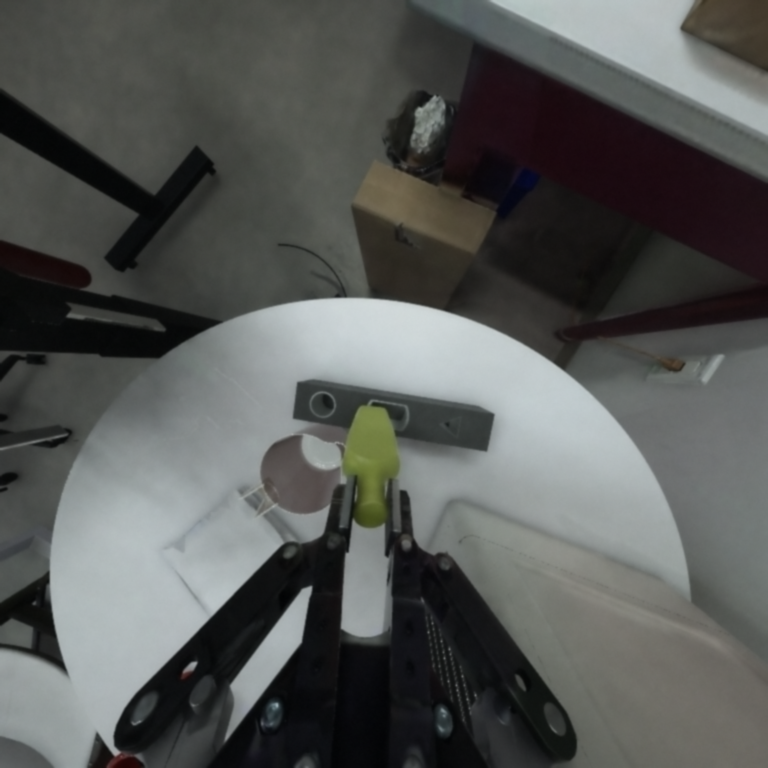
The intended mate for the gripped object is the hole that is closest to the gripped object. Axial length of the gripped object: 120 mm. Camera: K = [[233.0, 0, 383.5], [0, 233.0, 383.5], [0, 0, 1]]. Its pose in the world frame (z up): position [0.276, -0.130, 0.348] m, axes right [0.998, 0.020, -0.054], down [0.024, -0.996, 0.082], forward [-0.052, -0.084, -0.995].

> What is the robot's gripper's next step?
Tilt the gripped object's tail end 5° left and 16° toward the top of the picture, pivoting on its leading end. Move the gripped object 15.7 mm right and 0.7 mm toward the bottom of the picture. Then push it straight in.
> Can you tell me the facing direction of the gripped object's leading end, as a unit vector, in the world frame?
[-0.10, 0.28, -0.95]
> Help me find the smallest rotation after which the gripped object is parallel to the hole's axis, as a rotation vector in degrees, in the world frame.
[-16, -6, 0]
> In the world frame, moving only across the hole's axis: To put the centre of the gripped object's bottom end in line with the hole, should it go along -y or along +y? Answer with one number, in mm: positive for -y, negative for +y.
0.4
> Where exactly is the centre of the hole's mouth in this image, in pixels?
(386, 415)
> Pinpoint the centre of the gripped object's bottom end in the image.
(371, 415)
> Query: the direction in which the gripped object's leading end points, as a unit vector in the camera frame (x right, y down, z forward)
[-0.04, -0.36, 0.93]
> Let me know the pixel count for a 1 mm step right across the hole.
0.9
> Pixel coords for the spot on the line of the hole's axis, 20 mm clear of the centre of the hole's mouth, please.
(386, 419)
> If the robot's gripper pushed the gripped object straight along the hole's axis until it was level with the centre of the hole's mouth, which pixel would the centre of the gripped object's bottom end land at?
(372, 414)
